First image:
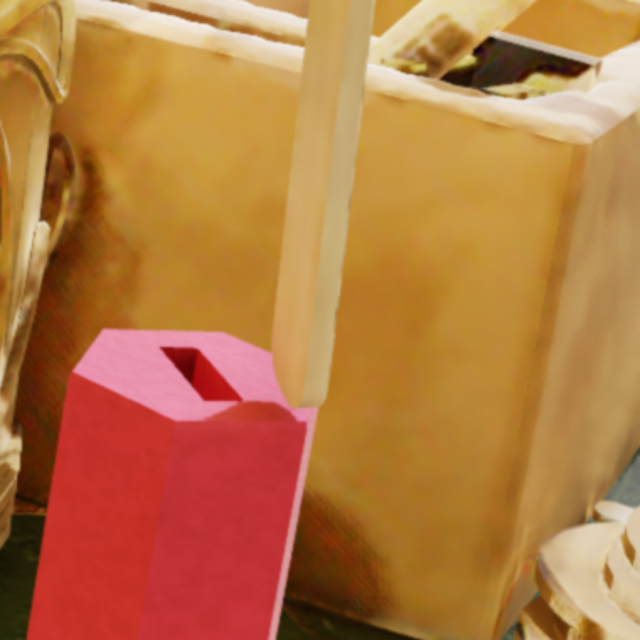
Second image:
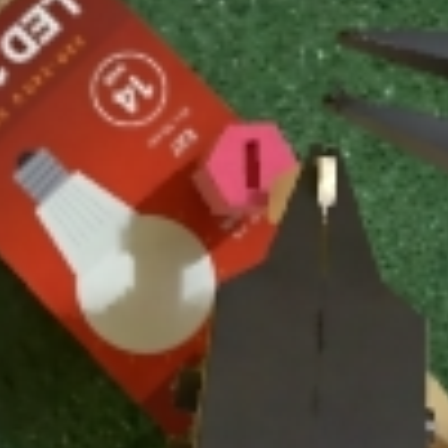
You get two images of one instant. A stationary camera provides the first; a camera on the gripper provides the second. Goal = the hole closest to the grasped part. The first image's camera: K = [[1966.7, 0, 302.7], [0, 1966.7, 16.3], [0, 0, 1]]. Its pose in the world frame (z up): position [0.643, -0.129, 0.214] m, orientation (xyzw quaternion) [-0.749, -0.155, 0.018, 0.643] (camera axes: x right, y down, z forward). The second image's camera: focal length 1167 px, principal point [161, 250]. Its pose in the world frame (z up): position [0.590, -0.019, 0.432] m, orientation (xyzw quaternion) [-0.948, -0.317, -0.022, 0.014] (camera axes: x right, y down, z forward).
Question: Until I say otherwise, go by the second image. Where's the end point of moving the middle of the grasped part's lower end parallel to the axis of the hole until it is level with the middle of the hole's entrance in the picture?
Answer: [272, 200]

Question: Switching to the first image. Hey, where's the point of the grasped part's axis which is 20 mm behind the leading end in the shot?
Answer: [323, 158]

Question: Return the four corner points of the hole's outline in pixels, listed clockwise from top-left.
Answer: [158, 346], [197, 347], [245, 401], [204, 401]

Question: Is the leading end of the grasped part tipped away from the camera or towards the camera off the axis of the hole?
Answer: away

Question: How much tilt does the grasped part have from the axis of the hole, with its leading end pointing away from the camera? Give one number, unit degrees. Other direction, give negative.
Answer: +5

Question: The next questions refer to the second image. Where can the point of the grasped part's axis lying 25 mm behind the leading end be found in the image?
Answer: [280, 199]

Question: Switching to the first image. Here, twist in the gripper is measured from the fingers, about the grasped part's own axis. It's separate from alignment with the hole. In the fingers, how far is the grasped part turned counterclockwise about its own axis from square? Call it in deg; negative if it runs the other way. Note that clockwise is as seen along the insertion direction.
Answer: +3

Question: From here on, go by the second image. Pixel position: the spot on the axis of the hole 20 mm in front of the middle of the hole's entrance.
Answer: [263, 156]

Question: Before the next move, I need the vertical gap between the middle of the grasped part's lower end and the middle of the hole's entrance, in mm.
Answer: 1.8

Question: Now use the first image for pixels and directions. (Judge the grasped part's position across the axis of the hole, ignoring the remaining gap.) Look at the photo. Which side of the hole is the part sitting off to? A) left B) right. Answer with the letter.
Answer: B

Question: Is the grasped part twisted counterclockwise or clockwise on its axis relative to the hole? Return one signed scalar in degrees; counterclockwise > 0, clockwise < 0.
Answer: -7

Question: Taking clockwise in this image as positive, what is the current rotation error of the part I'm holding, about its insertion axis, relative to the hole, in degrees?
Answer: +7°

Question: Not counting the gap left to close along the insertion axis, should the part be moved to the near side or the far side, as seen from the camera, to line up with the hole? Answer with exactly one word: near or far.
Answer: far

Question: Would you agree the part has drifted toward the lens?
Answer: Yes

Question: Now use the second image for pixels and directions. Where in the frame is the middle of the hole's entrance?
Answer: [251, 164]

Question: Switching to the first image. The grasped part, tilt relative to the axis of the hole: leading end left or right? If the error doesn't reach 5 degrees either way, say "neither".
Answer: neither

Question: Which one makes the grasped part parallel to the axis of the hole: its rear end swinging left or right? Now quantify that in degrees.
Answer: 3 degrees right

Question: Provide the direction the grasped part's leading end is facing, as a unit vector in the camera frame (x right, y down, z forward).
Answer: [-0.11, 0.96, 0.25]

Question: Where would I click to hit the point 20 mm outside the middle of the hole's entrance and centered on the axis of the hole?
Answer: [240, 141]

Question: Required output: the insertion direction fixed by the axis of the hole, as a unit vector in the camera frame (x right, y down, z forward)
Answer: [-0.17, 0.97, 0.17]

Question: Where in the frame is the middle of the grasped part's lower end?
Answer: [295, 395]

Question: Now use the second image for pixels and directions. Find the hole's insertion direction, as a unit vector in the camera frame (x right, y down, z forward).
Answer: [-0.05, 0.01, 1.00]

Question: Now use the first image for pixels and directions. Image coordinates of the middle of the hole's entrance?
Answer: [200, 373]

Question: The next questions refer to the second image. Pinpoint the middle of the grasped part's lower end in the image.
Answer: [273, 200]

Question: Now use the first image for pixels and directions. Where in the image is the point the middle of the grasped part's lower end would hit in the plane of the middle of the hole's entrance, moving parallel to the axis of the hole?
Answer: [291, 416]
